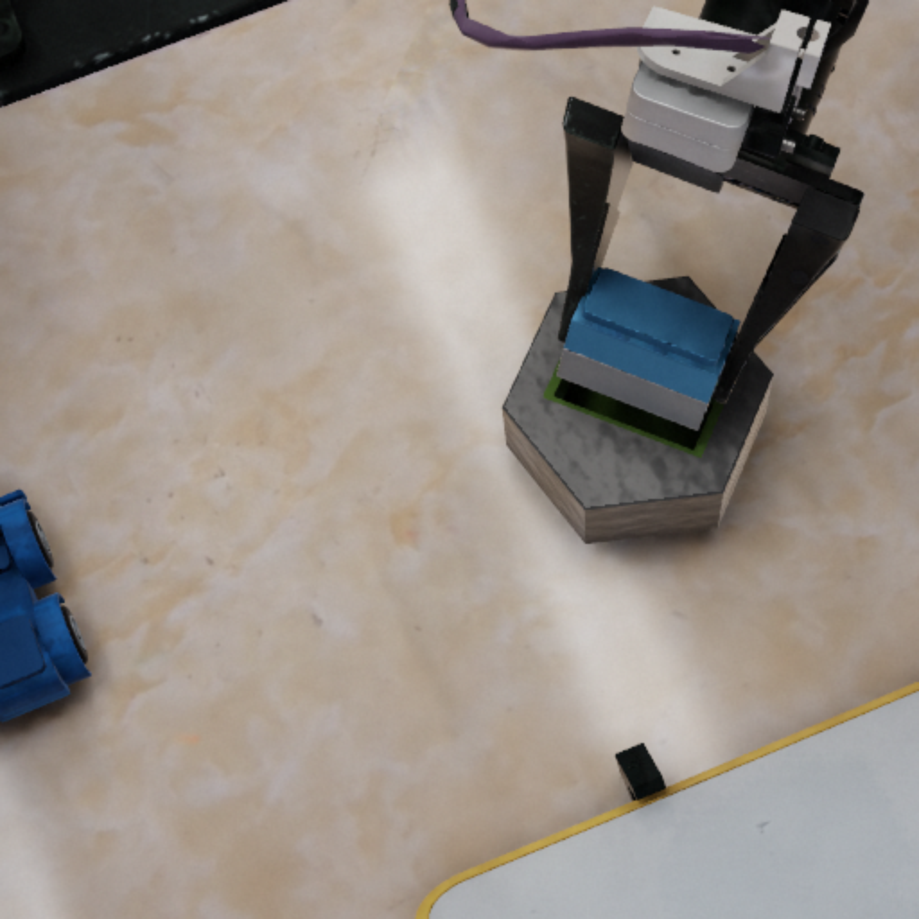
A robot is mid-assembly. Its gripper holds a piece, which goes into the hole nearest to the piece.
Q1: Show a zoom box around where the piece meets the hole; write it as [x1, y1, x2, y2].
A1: [450, 250, 780, 580]
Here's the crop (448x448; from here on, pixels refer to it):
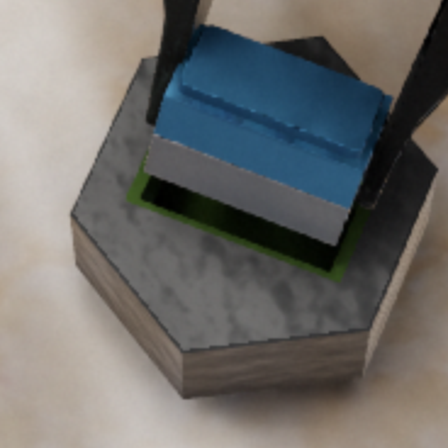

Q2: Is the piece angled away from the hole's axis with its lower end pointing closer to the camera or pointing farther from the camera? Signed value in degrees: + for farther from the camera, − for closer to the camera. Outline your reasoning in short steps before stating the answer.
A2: Lower end at (254, 172)
30 mm back along its center line: (274, 113)
If it were straight, that would be at (256, 134)
The difference has a component of 24.4 px farther from the camera
At about 3.05 px/mm, that's 24.4 / 3.05 = 8.0 mm
Its top leans asin(8.0 / 30) = 15° that way, so its lower end points closer to the camera
Answer: -15

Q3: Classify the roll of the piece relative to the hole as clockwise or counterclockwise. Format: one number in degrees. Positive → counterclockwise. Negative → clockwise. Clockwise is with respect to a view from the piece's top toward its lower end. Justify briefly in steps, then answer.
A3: Across its lower end, its midline runs from (159, 135) to (350, 209)
Matched to the hole, that would run from (161, 133) to (349, 212)
So it's rolled about 2° counterclockwise
Answer: +2

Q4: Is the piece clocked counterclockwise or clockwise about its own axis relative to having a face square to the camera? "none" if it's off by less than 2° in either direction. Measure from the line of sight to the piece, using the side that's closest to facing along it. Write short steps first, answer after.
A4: Across its lower end, its midline runs from (159, 135) to (350, 209)
Square to the camera, that would run from (157, 141) to (352, 203)
So it's rolled about 4° clockwise
Answer: Clockwise

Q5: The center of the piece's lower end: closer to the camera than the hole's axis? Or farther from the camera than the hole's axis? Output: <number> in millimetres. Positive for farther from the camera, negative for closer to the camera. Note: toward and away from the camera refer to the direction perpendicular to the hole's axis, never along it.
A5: +1.6

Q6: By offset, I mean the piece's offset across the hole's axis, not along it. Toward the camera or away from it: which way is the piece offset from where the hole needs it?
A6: Away

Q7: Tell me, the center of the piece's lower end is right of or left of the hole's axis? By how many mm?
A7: 0.1 mm right

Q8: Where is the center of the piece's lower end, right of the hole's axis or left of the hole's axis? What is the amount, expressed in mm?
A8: 0.1 mm right

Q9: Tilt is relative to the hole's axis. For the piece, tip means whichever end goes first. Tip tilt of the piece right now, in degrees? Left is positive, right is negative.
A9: +10°
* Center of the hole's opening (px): (253, 191)
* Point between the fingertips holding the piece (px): (259, 150)
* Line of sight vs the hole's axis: 22°
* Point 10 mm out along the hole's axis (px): (254, 179)
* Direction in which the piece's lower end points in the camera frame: [-0.13, 0.57, 0.81]
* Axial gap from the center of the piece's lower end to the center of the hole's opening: 11.6 mm
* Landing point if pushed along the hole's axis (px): (254, 186)
